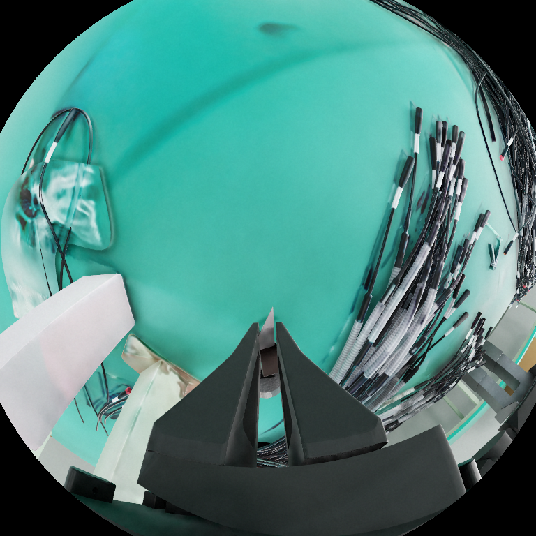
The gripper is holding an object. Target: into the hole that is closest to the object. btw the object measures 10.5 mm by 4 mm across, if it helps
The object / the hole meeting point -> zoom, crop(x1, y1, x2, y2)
crop(210, 310, 310, 410)
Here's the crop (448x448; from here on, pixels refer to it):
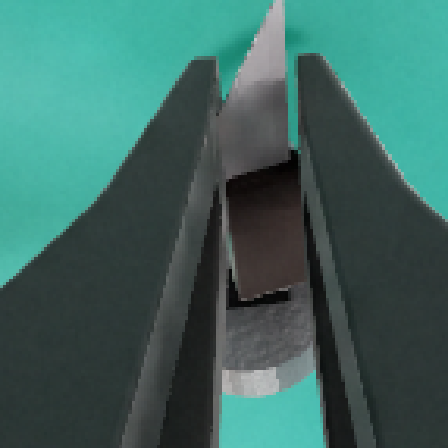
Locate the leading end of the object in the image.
(271, 283)
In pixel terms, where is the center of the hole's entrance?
(246, 286)
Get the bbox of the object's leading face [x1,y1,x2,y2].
[233, 262, 308, 304]
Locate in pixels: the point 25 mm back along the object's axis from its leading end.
(263, 200)
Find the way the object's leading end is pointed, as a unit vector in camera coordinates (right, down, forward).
[0.05, 0.81, 0.58]
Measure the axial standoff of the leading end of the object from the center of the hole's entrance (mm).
0.9
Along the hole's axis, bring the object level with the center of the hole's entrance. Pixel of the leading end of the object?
(271, 285)
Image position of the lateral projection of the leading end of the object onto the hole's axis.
(245, 284)
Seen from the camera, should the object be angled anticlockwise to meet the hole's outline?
No
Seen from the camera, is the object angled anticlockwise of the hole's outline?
Yes
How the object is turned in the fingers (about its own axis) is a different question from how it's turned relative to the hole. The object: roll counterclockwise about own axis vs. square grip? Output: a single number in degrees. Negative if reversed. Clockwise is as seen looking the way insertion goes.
+17
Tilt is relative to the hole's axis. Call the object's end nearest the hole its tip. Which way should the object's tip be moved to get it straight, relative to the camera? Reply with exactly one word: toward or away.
away
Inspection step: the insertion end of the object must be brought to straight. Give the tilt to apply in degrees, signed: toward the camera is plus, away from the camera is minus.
-5°
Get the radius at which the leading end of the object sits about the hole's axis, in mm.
3.7
